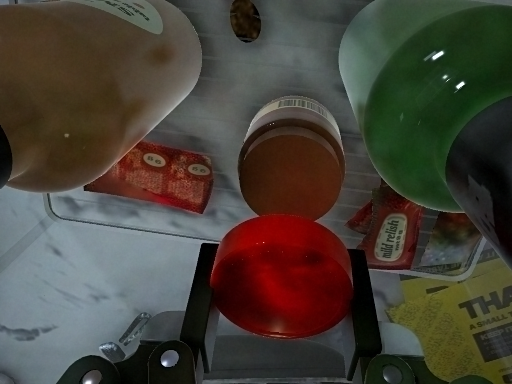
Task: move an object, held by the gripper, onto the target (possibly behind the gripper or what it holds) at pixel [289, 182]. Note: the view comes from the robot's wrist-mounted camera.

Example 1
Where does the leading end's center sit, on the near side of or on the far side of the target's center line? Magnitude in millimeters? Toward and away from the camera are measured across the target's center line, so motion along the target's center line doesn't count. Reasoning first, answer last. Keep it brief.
Leading end at (282, 266), target at (289, 182)
Gap along the axis ≈ 34.2 mm
Pushed straight on, it lands at (287, 214)
Its miss has a component of 31.3 px to the far side
Scale that way ≈ 2.21 px/mm
Offset = 31.3 / 2.21 = 14.2 mm
Answer: 14.2 mm to the far side
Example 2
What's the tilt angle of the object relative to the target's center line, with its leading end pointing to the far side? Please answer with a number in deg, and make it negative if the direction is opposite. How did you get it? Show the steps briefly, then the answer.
If it were straight, the object would be seen about 38° from end-on
It's seen about 45° from end-on
Its tail end leans 45 - 38 = 7° to the far side, so its leading end points to the near side
Answer: -7
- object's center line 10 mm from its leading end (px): (280, 289)
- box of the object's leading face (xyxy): [216, 213, 350, 310]
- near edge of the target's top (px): (294, 134)
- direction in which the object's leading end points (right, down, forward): [0.11, -0.57, 0.81]
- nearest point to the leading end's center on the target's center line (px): (285, 230)
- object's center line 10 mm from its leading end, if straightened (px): (280, 286)
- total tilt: 8°
